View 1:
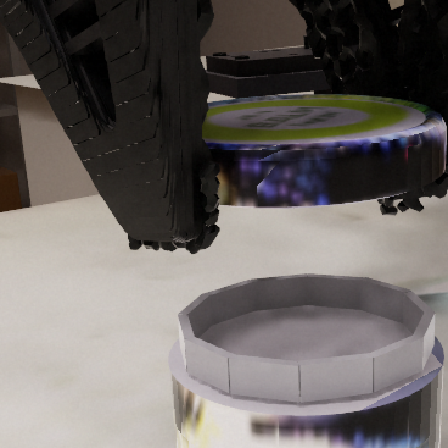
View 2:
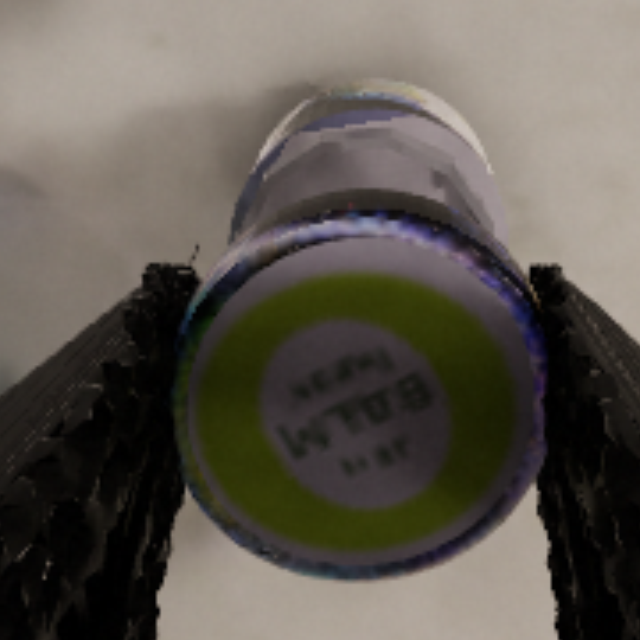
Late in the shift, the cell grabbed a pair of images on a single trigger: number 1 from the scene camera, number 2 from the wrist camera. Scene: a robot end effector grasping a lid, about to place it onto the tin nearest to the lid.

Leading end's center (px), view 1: (290, 169)
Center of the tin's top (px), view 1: (303, 312)
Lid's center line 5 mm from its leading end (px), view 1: (290, 131)
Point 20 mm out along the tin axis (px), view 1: (300, 169)
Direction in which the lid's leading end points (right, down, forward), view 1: [0.05, 0.92, 0.38]
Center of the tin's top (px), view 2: (365, 264)
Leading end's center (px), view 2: (360, 369)
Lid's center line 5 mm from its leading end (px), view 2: (359, 396)
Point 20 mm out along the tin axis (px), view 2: (362, 349)
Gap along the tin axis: 20 mm
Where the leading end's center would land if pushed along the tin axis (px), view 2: (364, 282)
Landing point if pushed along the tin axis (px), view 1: (294, 307)
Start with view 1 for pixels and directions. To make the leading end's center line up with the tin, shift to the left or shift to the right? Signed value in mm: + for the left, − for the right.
-1
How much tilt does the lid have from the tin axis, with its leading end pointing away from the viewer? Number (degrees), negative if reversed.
1
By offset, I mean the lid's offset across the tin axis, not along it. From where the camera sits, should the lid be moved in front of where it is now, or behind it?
in front
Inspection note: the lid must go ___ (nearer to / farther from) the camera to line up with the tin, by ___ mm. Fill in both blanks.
Nearer to, 2 mm
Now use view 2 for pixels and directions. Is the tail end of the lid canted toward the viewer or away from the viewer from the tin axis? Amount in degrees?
1 degree toward
